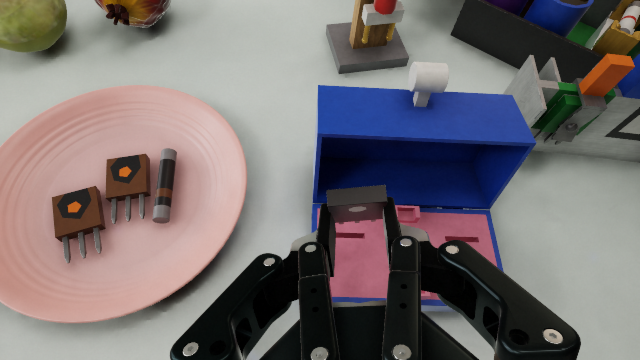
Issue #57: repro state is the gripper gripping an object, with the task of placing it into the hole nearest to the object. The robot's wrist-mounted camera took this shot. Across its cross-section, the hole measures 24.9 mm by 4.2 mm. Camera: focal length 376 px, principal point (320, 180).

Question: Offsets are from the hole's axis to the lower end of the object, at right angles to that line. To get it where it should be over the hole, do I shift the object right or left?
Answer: left

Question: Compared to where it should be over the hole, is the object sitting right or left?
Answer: right

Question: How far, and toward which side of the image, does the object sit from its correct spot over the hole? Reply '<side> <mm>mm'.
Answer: right 3.2mm

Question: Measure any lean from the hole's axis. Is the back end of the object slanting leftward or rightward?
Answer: It slants leftward.

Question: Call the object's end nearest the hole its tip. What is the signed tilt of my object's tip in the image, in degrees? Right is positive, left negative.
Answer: 5.2°

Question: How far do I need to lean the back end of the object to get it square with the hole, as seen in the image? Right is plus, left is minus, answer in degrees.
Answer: 5.2°

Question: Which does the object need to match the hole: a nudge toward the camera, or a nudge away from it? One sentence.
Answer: It needs a nudge away from the camera.

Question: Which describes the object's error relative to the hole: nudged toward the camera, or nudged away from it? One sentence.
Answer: It's nudged toward the camera.

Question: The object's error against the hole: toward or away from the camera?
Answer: Toward

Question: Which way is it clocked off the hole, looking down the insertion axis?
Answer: Counterclockwise

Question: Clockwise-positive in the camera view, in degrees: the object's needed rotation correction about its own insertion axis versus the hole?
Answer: 4.2°

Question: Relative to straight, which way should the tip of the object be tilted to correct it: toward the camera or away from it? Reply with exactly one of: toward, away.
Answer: toward
